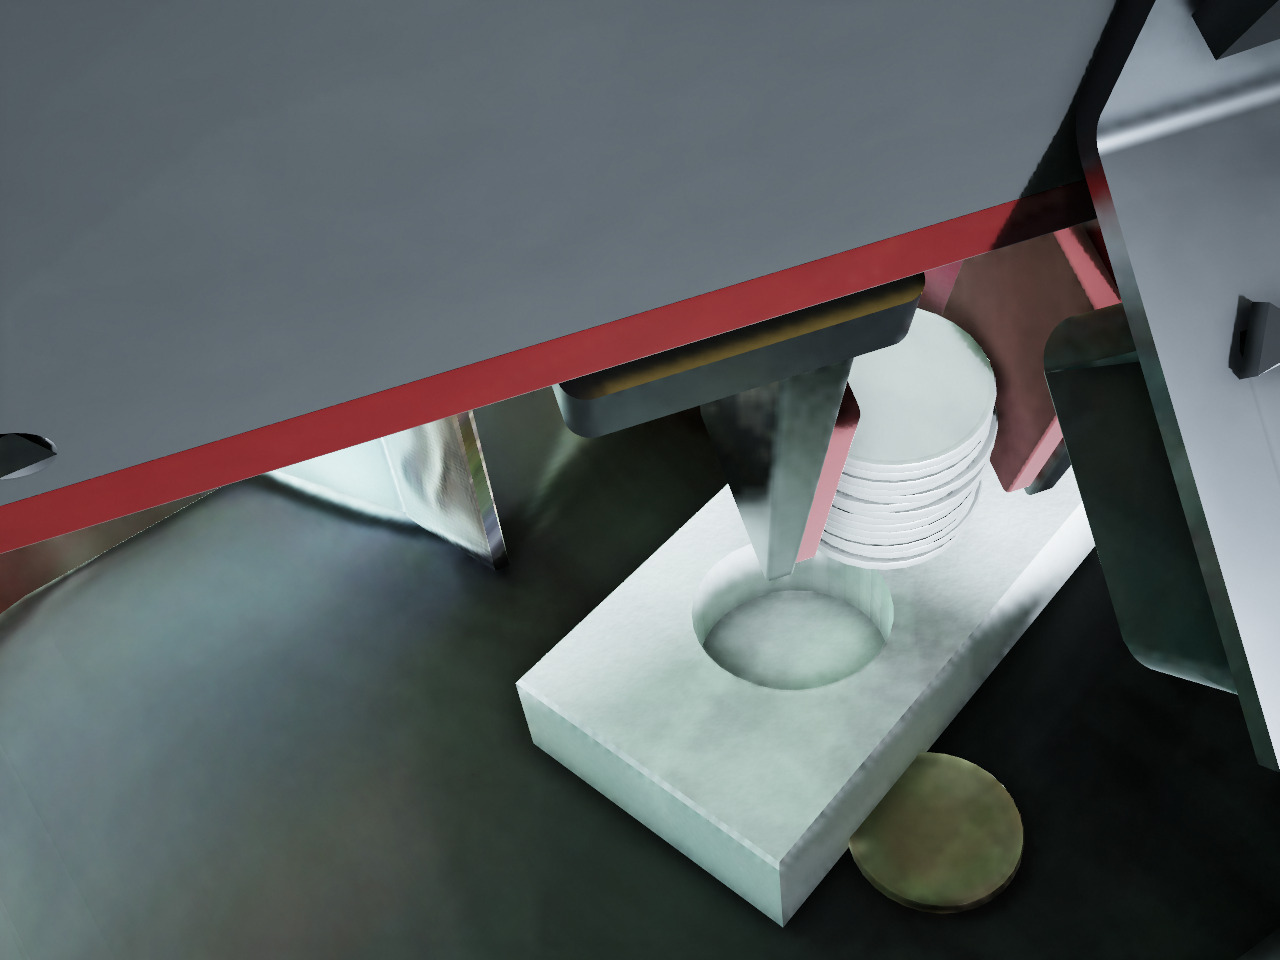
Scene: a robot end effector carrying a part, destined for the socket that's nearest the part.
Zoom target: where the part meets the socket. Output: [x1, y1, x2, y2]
[460, 150, 1170, 860]
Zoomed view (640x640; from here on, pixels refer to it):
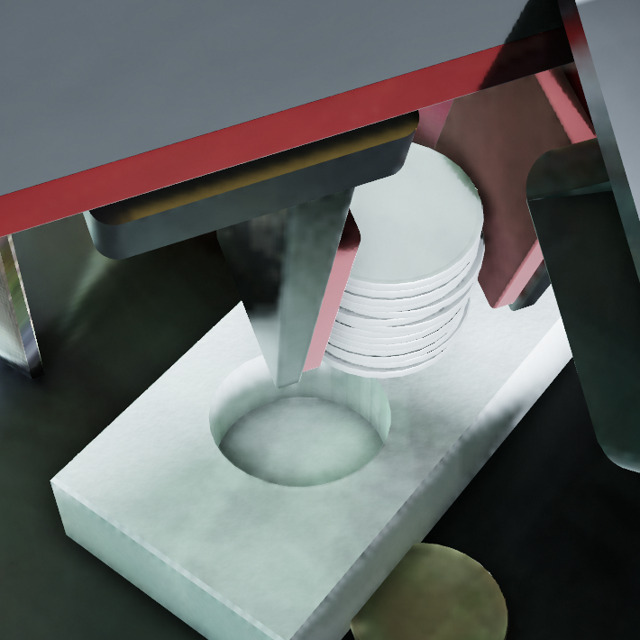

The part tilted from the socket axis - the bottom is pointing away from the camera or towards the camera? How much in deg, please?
8° away

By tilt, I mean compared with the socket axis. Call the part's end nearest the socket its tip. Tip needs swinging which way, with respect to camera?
Toward the camera.

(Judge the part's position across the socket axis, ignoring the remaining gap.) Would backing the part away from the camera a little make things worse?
Yes

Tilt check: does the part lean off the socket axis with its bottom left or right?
left

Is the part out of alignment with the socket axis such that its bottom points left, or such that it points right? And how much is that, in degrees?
2° left

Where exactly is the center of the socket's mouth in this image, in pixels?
(298, 414)

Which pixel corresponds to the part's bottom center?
(377, 304)

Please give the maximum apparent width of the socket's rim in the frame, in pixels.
181

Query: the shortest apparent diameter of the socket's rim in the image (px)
138

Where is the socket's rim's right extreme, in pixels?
(390, 414)

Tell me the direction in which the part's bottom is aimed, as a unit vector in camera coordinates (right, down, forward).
[0.08, 0.59, 0.81]

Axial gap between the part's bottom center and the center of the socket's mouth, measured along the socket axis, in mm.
20 mm

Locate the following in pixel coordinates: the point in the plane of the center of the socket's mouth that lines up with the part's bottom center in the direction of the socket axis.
(374, 394)
